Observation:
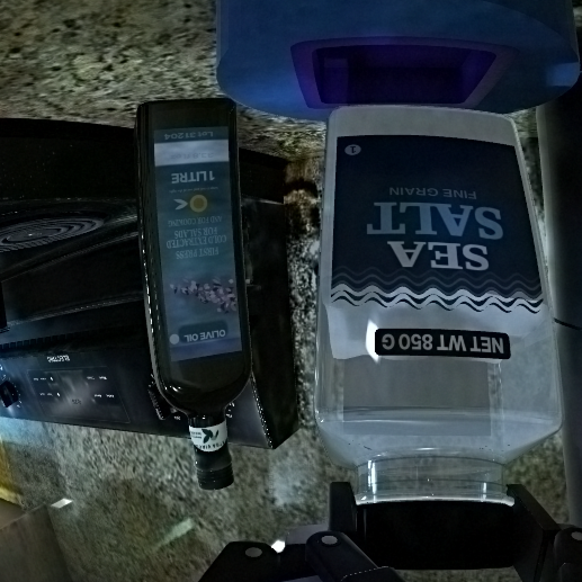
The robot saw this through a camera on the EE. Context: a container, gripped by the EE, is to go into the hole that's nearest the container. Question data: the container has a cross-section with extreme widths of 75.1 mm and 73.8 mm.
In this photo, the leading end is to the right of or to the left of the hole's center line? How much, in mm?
5.8 mm right
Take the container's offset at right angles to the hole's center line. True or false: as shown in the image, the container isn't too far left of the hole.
True
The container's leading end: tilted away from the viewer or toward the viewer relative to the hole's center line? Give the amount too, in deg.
32° away
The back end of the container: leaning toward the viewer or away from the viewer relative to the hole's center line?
toward
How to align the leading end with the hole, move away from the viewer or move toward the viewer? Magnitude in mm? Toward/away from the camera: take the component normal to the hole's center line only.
9.0 mm away
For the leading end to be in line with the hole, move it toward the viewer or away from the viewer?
away
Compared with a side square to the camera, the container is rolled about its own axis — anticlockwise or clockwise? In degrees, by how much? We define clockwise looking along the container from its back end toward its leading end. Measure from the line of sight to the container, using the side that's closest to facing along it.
7° clockwise
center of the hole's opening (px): (398,77)
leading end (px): (416,164)
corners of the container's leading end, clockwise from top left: (328,102), (514,112), (481,216), (338,212)
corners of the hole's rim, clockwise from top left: (308,47), (502,51), (463,105), (320,105)
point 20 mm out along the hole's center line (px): (400,115)
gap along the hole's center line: 46.6 mm
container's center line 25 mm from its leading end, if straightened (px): (418,218)
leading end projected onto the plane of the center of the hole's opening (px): (411,70)
